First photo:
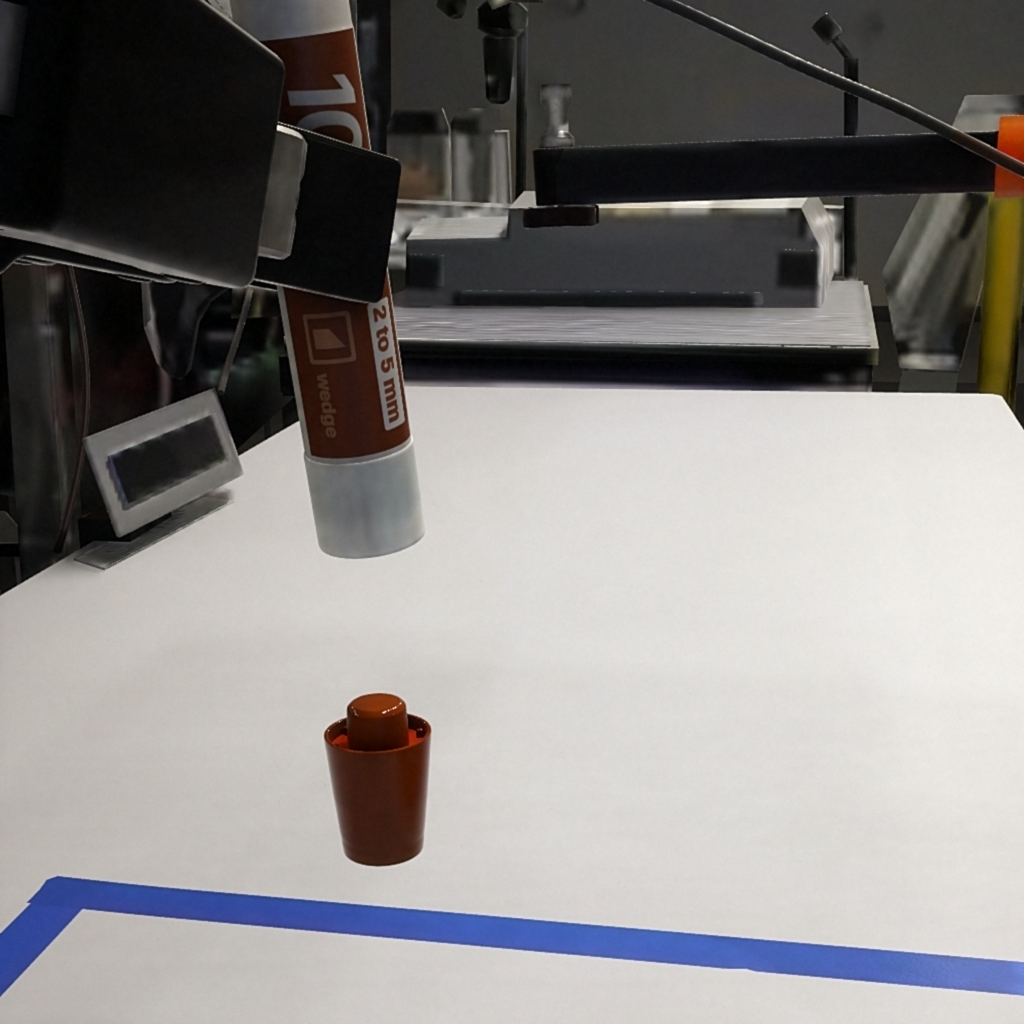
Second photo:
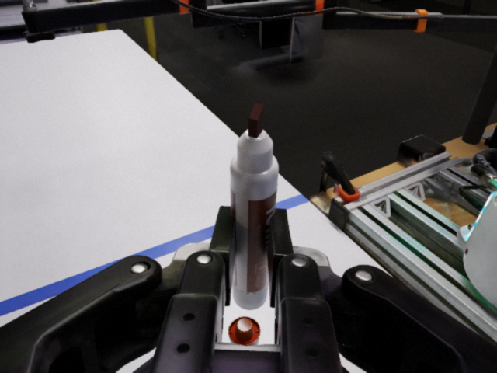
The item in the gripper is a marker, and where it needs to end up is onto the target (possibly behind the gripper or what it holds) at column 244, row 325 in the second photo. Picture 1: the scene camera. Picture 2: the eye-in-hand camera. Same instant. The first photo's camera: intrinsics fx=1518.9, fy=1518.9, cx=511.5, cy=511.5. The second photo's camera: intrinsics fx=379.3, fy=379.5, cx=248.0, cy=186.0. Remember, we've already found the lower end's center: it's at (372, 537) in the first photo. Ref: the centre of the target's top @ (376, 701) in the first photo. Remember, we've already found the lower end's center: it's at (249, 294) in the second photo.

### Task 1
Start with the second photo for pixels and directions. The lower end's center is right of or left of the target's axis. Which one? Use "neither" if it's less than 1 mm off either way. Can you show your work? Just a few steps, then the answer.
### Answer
Lower end at (249, 294), target at (244, 325)
Gap along the axis ≈ 30.7 mm
Pushed straight on, it lands at (249, 328)
Its miss has a component of 5.4 px right
Scale that way ≈ 1.75 px/mm
Offset = 5.4 / 1.75 = 3.1 mm
So: right
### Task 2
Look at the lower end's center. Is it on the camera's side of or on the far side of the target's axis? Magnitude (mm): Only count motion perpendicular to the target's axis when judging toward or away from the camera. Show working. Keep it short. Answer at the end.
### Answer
The second photo: lower end at (249, 294), target at (244, 325)
The first photo: lower end at (372, 537), target at (376, 701)
Let g be the gap along the axis, d the offset away from the second photo's camera, and s the offset to the right in the second photo
s ≈ 3.1 mm
In the second photo it looks 15.1 mm out along the axis: 0.55 g + 0.84 d - 0.01 s = 15.1
In the first photo it looks 27.3 mm out along the axis: 0.93 g + 0.25 d - 0.26 s = 27.3
Solving: g = 30.8 mm, d = -2.2 mm
So: 2.2 mm to the camera's side
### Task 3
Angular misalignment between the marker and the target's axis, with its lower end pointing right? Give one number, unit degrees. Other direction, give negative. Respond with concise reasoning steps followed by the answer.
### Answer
Lower end at (249, 294)
50 mm back along its center line: (252, 235)
If it were straight, that would be at (250, 222)
The difference has a component of 1.3 px right
At about 2.3 px/mm, that's 1.3 / 2.3 = 0.6 mm
Its tail end leans asin(0.6 / 50) = 1° that way, so its lower end points left
So: -1
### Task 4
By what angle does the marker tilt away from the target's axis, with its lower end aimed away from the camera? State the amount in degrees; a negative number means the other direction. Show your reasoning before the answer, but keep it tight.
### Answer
Lower end at (249, 294)
50 mm back along its center line: (252, 235)
If it were straight, that would be at (250, 222)
The difference has a component of 11.9 px towards the camera
At about 1.58 px/mm, that's 11.9 / 1.58 = 7.5 mm
Its tail end leans asin(7.5 / 50) = 9° that way, so its lower end points away from the camera
So: 9
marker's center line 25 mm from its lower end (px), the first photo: (350, 395)
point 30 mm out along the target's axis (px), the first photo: (368, 536)
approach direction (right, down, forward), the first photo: [0.02, 0.97, 0.25]
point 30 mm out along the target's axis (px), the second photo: (244, 291)
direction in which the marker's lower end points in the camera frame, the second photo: [-0.01, 0.70, 0.71]
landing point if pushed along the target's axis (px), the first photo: (380, 709)
